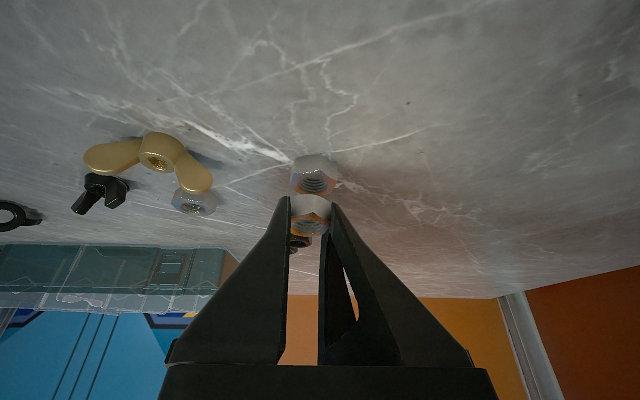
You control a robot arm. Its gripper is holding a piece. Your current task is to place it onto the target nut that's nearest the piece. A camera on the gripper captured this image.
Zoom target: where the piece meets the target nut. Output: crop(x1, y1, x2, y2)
crop(260, 140, 360, 240)
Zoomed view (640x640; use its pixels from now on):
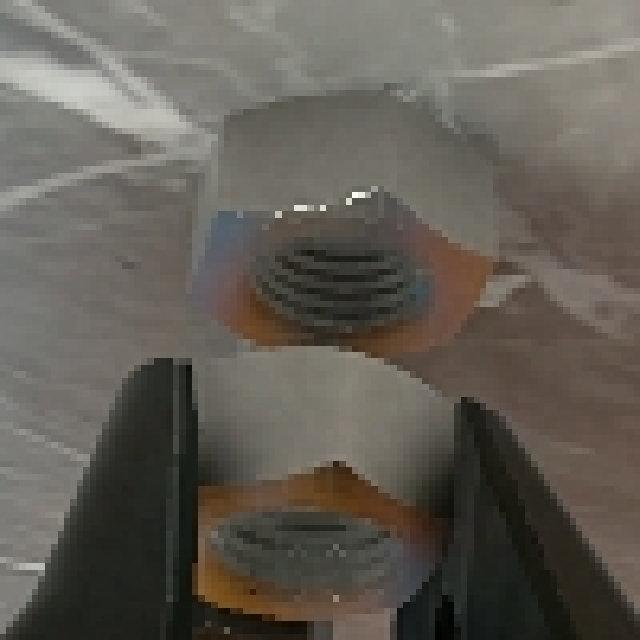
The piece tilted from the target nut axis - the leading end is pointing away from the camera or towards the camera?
Away
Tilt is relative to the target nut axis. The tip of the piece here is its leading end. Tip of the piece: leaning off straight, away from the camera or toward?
Away
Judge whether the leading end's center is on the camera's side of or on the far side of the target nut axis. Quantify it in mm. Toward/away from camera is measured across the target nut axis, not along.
Far side, 2 mm
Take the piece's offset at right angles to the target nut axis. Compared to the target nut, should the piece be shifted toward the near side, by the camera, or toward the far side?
Toward the near side, 2 mm.
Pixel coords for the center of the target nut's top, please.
(338, 294)
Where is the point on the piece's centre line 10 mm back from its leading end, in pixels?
(302, 534)
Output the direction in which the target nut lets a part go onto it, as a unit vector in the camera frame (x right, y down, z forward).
[0.01, -0.87, 0.49]
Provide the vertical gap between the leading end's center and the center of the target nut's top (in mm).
11 mm
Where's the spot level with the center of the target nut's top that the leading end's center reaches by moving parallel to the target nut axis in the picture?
(313, 308)
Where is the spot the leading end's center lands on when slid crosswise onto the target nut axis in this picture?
(334, 411)
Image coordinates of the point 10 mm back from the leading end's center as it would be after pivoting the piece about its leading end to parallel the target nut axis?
(303, 538)
